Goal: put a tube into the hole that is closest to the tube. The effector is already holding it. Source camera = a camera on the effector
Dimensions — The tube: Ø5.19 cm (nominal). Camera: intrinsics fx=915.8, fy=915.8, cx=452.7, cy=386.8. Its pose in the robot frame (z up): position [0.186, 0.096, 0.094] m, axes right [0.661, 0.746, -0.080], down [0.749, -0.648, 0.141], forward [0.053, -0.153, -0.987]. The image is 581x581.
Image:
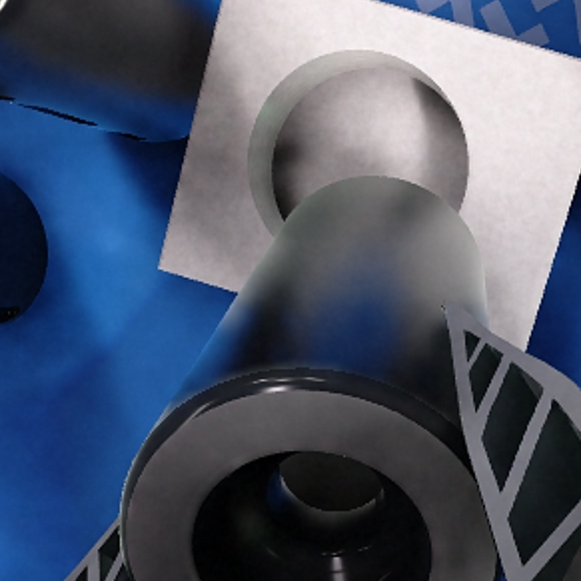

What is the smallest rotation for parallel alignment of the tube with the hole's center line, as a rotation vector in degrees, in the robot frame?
[-8, -16, 0]

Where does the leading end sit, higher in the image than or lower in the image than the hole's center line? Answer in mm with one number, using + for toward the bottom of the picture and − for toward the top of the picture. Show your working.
Leading end at (376, 282), hole at (357, 166)
Gap along the axis ≈ 8.9 mm
Pushed straight in, it lands at (382, 281)
Its miss has a component of 115.0 px toward the bottom of the picture
Scale that way ≈ 4.06 px/mm
Offset = 115.0 / 4.06 = 28.3 mm
Answer: 28.3

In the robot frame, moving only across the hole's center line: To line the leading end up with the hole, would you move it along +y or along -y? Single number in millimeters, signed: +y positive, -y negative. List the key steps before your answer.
Move right ≈ -6.1 mm, along [0.66, 0.75, 0.00]
Move toward the bottom of the picture ≈ -28.3 mm, along [0.75, -0.66, 0.00]
y: -6.1 × 0.75 + -28.3 × -0.66 = 14.1 mm
Answer: 14.1

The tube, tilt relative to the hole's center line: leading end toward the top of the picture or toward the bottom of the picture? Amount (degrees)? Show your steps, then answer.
Leading end at (376, 282)
50 mm back along its center line: (357, 366)
If it were straight, that would be at (333, 289)
The difference has a component of 77.6 px toward the bottom of the picture
At about 5.25 px/mm, that's 77.6 / 5.25 = 14.8 mm
Its back end leans asin(14.8 / 50) = 17° that way, so its leading end points toward the top of the picture
Answer: Up, 17°

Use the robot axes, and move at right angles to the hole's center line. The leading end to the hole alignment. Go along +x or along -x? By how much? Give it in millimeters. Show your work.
Move right ≈ -6.1 mm, along [0.66, 0.75, 0.00]
Move toward the bottom of the picture ≈ -28.3 mm, along [0.75, -0.66, 0.00]
x: -6.1 × 0.66 + -28.3 × 0.75 = -25.3 mm
Answer: -x, 25.3 mm

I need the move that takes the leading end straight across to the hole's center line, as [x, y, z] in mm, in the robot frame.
[-25.2, 14.2, 0.0]
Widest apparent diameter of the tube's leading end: 216 px
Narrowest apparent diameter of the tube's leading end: 202 px
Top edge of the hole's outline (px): (355, 49)
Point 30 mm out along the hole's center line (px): (331, 152)
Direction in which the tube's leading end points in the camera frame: [0.00, -0.43, 0.90]
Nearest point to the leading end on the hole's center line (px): (350, 162)
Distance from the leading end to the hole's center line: 28.9 mm
